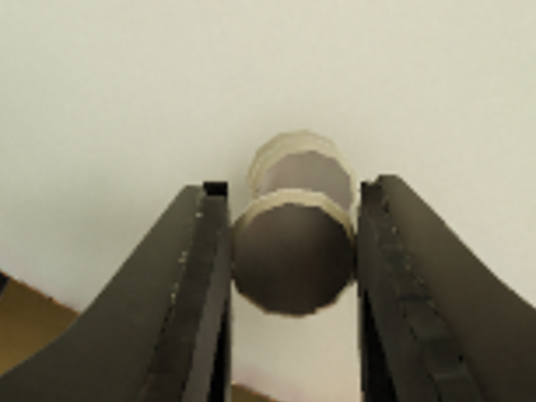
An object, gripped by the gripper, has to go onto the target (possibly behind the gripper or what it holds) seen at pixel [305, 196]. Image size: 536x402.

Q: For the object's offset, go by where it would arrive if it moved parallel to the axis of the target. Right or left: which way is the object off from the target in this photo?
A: It's off to the left.

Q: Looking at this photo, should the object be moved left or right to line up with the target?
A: It should be moved right.
